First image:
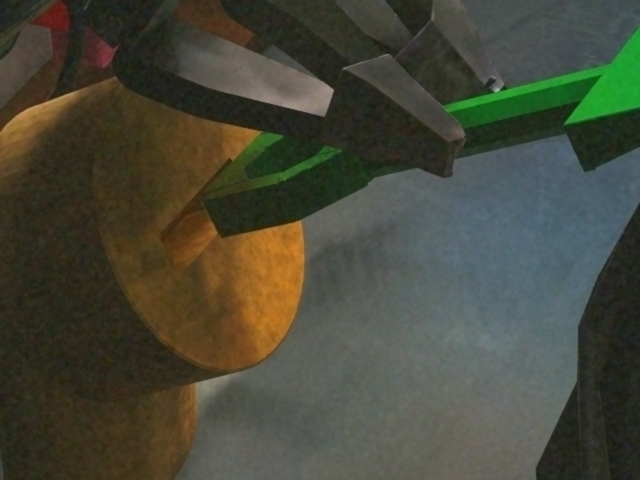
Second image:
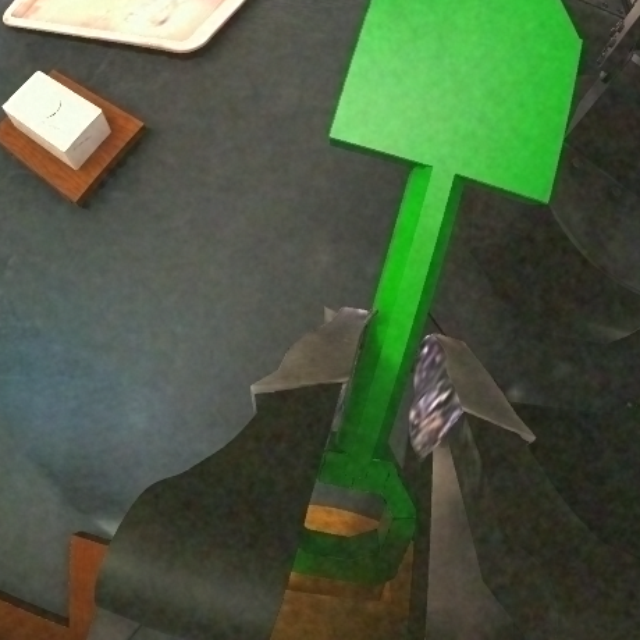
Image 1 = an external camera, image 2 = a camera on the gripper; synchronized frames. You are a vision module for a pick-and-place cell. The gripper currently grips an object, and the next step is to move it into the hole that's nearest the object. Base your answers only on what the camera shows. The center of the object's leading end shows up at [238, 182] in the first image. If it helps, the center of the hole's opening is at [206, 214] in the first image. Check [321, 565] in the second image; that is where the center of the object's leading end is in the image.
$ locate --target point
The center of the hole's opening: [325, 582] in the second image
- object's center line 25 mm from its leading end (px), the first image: [314, 164]
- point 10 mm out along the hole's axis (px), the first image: [235, 205]
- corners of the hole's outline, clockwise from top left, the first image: [230, 157], [251, 194], [180, 275], [158, 235]
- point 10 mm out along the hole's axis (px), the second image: [330, 561]
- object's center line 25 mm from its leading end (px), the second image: [342, 501]
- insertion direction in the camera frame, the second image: [-0.22, 0.97, 0.08]
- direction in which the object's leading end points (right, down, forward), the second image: [-0.27, 0.96, 0.04]
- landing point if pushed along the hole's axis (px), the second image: [315, 591]
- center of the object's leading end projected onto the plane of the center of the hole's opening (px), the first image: [202, 194]
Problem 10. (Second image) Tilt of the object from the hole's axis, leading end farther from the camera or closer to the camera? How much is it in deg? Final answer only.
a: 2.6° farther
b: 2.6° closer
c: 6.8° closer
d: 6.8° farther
b
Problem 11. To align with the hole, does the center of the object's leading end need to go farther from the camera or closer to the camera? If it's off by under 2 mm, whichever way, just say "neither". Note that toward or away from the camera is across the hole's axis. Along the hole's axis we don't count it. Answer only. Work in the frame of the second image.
farther
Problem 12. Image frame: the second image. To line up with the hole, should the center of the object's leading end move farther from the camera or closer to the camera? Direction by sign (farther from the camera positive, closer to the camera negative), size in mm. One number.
5
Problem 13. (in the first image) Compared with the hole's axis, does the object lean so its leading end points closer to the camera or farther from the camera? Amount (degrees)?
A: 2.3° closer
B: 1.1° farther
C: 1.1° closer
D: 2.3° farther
D
